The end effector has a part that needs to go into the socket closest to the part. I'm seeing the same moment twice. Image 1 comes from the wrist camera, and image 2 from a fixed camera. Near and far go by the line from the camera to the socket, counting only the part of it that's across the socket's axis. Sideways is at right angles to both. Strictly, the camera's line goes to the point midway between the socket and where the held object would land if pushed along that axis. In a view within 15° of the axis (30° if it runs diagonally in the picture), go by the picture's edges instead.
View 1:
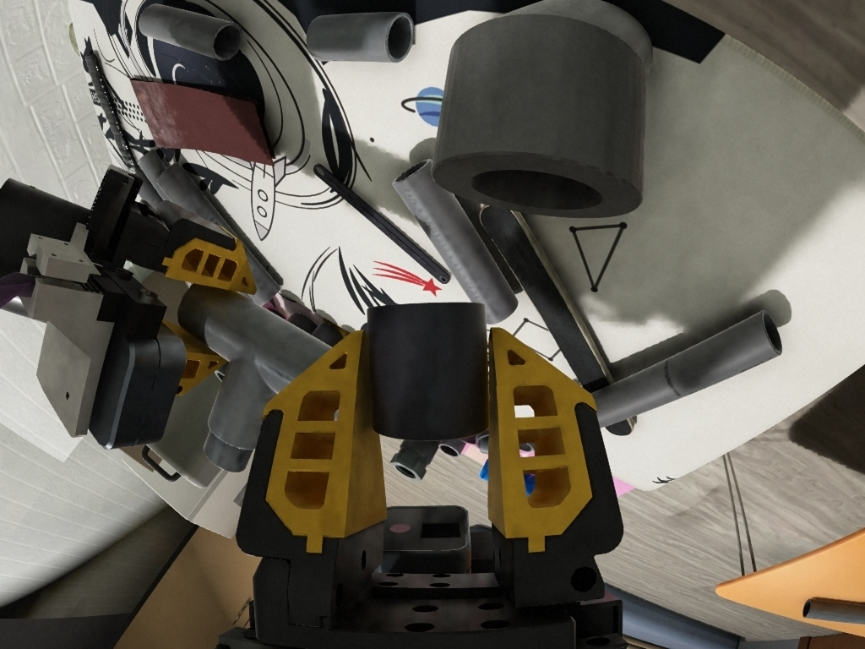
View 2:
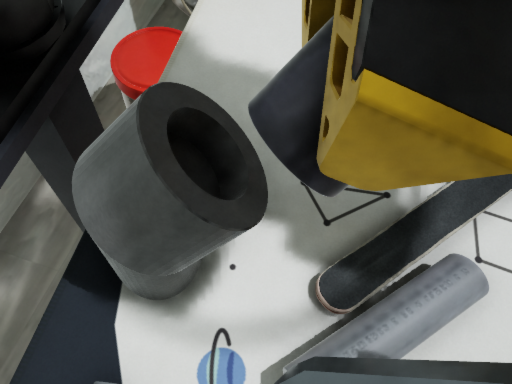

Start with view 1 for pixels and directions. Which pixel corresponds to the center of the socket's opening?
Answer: (536, 192)
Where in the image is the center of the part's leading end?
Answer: (426, 306)
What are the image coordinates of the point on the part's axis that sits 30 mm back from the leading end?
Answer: (430, 409)
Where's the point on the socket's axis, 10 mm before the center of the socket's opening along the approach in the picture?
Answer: (531, 225)
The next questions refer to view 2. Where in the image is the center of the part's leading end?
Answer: (293, 148)
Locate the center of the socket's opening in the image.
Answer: (210, 152)
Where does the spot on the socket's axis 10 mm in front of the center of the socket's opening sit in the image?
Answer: (230, 137)
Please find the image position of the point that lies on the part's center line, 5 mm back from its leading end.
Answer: (307, 135)
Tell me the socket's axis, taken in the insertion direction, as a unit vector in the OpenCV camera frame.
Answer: [-0.72, 0.47, 0.51]
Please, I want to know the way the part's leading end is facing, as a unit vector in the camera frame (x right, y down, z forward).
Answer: [-0.69, 0.62, 0.39]
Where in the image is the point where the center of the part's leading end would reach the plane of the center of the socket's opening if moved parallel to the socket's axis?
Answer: (203, 209)
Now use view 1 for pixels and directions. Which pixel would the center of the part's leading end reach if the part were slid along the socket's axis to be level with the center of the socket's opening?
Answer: (444, 181)
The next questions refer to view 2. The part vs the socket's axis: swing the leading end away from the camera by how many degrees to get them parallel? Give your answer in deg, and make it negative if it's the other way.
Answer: 9
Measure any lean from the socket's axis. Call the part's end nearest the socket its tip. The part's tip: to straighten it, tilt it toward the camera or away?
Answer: Away, by 9°.
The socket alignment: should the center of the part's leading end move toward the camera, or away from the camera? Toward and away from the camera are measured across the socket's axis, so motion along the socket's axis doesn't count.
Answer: away
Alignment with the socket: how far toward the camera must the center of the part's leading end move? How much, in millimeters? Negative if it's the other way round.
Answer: -22.9
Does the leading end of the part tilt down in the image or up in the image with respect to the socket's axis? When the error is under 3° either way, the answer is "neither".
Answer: down
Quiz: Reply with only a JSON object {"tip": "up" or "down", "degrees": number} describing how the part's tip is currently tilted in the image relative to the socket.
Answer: {"tip": "down", "degrees": 7}
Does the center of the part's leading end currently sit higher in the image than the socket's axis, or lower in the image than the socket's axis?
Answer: lower
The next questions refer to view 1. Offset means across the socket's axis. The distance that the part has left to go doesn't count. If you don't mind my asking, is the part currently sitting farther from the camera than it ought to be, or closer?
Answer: farther
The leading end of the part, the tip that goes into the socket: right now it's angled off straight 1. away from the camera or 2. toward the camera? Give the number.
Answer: 1
